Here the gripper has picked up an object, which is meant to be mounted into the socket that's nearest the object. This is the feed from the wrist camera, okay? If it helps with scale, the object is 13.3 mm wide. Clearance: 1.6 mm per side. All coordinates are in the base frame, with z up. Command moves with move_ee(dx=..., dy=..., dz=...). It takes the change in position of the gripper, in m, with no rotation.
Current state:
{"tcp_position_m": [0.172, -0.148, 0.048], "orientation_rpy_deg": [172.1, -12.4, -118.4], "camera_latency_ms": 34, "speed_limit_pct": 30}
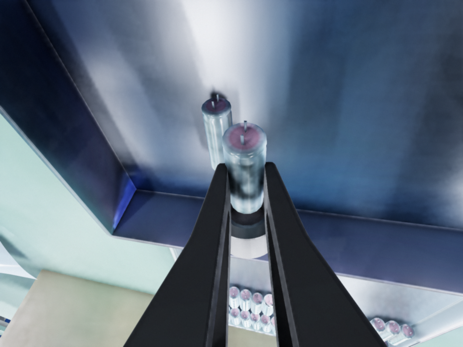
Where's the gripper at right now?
[0.172, -0.148, 0.048]
